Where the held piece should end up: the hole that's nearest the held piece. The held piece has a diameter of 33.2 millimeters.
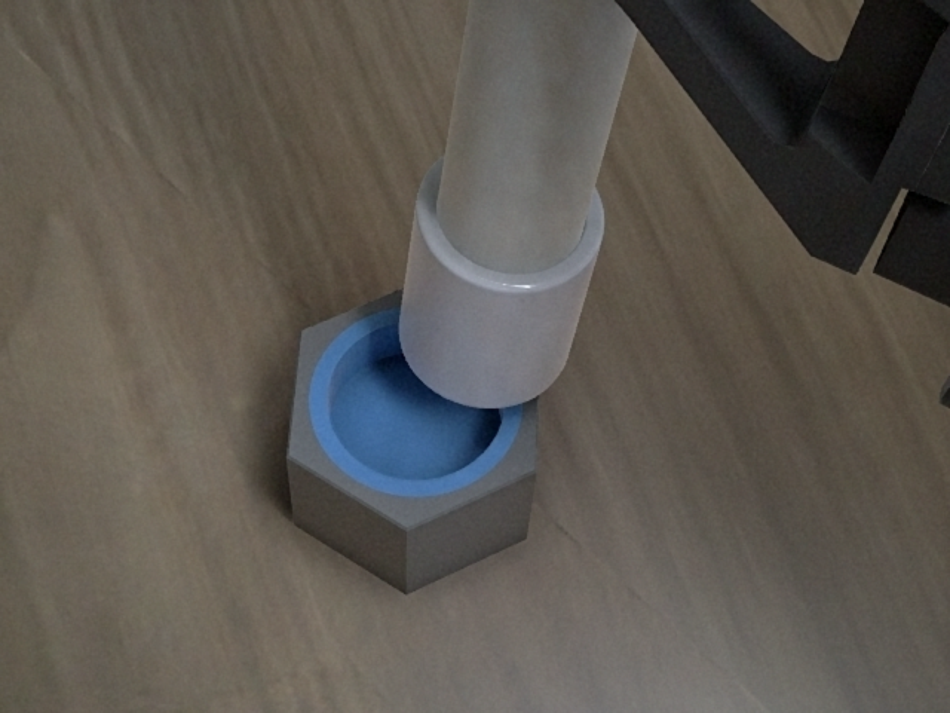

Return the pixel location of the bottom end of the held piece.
[484, 336]

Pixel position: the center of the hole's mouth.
[416, 399]

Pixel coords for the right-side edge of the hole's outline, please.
[504, 403]

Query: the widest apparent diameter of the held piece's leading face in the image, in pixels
171

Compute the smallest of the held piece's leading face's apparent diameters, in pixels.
144

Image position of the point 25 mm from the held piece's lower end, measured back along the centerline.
[499, 264]

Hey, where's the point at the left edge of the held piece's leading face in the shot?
[398, 329]

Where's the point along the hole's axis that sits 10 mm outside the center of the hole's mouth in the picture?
[416, 374]

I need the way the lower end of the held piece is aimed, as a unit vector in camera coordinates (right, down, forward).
[-0.11, 0.51, 0.85]

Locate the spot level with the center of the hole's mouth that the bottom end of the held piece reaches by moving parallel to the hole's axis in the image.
[483, 345]

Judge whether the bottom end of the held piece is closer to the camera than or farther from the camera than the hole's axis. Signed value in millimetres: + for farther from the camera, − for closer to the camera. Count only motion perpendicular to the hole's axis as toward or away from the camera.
12.4

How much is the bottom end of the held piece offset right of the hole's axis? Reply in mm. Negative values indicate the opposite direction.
12.4

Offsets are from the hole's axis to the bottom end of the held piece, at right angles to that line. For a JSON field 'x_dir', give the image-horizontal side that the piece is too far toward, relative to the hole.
right

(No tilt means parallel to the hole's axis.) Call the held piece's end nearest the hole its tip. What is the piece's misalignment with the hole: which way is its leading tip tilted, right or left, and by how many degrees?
Left, 4 degrees

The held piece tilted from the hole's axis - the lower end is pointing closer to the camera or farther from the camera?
Closer

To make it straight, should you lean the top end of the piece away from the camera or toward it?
toward
